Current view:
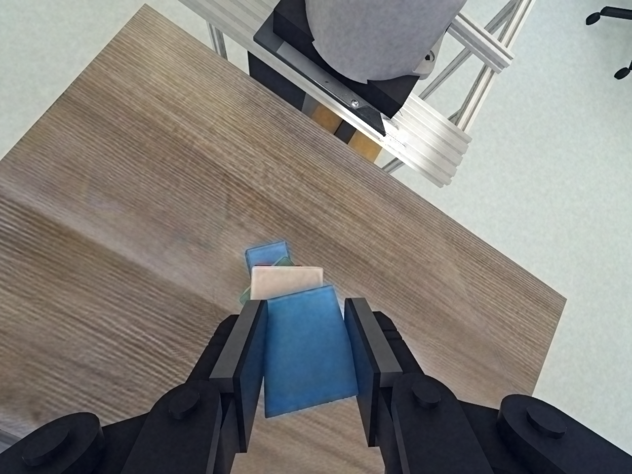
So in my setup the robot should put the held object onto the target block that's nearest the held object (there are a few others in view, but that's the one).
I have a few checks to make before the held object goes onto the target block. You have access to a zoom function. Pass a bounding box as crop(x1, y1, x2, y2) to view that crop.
crop(200, 240, 390, 430)
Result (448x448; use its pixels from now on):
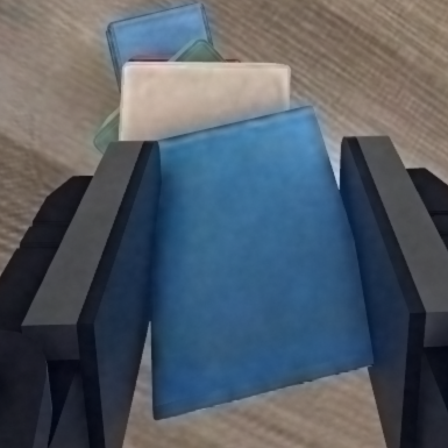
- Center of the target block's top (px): [206, 145]
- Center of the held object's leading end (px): [248, 203]
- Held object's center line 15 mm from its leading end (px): [248, 234]
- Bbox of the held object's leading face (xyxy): [147, 103, 349, 307]
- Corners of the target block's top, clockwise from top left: [120, 63], [291, 64], [289, 225], [113, 234]
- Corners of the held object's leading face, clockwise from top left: [147, 141], [313, 103], [349, 265], [181, 307]
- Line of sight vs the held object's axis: 16 degrees
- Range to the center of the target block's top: 10.6 cm
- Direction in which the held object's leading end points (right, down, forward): [-0.05, 0.07, 1.00]
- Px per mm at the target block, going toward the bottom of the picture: 5.7
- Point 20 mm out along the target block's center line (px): [218, 171]
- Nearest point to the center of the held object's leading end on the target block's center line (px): [208, 150]
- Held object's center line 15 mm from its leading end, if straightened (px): [264, 232]
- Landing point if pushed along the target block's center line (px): [244, 197]

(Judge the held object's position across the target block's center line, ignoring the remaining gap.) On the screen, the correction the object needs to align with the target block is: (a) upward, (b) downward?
(a) upward

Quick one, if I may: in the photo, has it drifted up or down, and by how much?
Down, 9 mm

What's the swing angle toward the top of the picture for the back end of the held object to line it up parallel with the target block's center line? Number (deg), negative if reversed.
0

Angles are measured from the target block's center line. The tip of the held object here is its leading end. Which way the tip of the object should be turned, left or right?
It should be turned to the left.

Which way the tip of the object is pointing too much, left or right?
It points too much to the right.

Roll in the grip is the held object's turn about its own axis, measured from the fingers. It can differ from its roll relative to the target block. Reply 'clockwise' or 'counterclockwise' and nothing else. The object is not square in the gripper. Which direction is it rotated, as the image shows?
counterclockwise

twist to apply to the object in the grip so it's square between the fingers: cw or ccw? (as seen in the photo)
cw

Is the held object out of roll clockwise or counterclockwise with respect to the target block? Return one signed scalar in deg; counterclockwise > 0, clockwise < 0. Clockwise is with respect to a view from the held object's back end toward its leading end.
14

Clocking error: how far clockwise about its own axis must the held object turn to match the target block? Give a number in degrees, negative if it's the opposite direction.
14
